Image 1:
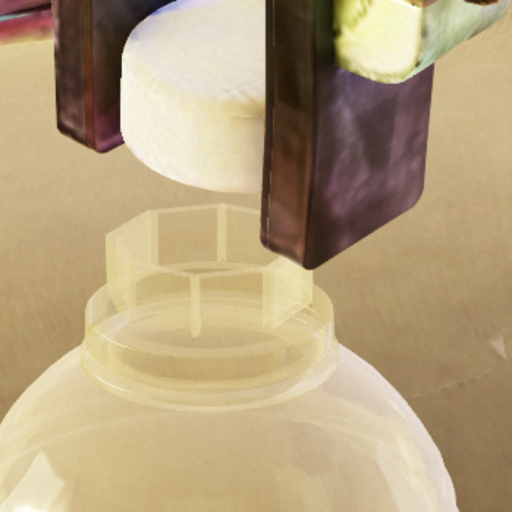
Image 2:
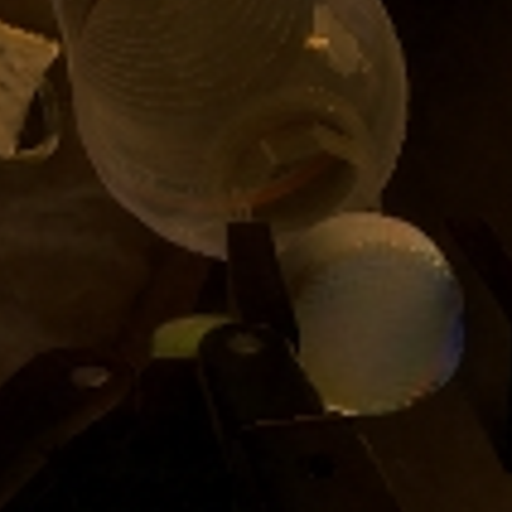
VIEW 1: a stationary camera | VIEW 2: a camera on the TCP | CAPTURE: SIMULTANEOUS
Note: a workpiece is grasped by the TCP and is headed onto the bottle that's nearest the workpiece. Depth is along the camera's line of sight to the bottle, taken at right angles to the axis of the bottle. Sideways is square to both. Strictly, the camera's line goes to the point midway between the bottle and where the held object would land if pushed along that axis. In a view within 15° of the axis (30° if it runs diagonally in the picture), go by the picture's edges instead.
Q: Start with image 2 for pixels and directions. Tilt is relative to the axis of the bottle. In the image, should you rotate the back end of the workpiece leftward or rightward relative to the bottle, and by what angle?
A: Rightward, 4°

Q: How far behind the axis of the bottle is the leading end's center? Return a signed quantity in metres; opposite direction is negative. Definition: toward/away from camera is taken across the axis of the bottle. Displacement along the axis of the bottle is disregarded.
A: 0.0121

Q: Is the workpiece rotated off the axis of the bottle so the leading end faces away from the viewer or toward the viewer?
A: Away

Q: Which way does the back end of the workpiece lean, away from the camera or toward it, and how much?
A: Toward the camera, 12 degrees.

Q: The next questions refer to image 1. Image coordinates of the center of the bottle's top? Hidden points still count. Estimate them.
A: [208, 239]

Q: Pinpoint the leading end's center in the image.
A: [245, 126]

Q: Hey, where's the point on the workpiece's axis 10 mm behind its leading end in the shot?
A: [247, 51]

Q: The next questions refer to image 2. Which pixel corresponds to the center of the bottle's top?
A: [312, 209]

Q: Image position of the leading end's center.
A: [358, 299]

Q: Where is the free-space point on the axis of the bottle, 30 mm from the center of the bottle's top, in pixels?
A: [383, 322]

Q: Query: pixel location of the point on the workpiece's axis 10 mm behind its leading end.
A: [371, 331]

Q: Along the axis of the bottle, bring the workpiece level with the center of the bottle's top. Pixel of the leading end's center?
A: [337, 265]

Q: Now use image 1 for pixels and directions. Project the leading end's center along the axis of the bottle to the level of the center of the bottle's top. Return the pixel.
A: [245, 204]

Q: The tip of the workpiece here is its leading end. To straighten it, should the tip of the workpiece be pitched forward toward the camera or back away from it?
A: The tip should be pitched forward toward the camera.

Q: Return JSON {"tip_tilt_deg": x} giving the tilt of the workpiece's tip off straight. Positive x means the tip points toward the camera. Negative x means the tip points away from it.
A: {"tip_tilt_deg": -13}

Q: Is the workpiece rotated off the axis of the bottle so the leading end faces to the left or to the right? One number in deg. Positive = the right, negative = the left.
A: -1
